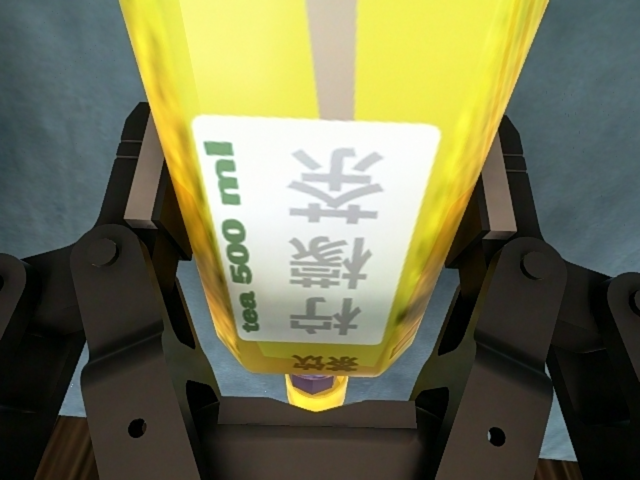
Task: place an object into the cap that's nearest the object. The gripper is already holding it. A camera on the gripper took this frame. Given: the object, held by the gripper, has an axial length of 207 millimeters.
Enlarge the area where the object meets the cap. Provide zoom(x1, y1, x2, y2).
zoom(210, 240, 390, 420)
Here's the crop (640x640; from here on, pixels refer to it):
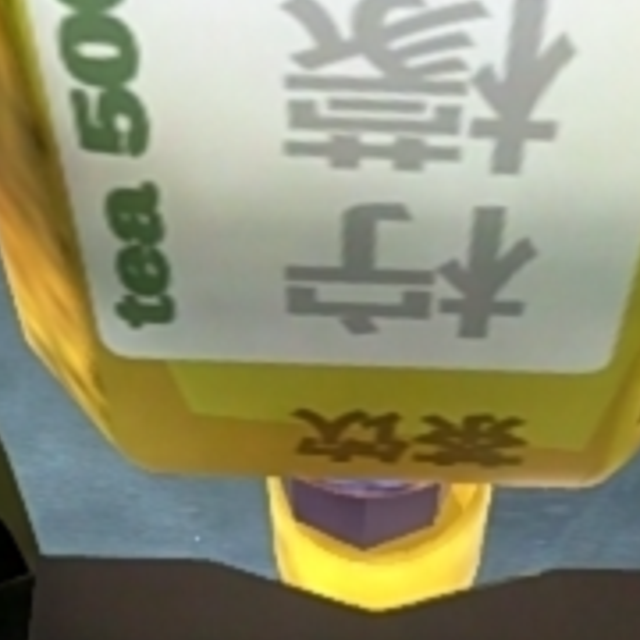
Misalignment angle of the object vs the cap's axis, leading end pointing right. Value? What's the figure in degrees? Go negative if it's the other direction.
-0.8
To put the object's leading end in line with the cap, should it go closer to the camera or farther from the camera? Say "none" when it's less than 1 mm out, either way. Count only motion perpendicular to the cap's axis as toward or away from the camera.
farther
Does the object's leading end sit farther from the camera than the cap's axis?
no
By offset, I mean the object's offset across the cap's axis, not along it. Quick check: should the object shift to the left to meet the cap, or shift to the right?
It should shift to the right.
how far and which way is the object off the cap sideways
1.8 mm left
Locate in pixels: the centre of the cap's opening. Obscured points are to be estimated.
(380, 456)
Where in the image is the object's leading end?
(366, 456)
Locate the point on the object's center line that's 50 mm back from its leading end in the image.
(377, 230)
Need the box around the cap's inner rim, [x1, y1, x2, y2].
[282, 371, 477, 552]
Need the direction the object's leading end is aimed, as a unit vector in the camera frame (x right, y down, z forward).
[-0.03, 0.69, 0.72]
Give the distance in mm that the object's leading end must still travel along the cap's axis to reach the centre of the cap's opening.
4.5 mm
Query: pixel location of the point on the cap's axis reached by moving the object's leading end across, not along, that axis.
(381, 439)
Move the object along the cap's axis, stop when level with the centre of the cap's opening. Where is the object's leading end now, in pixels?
(366, 473)
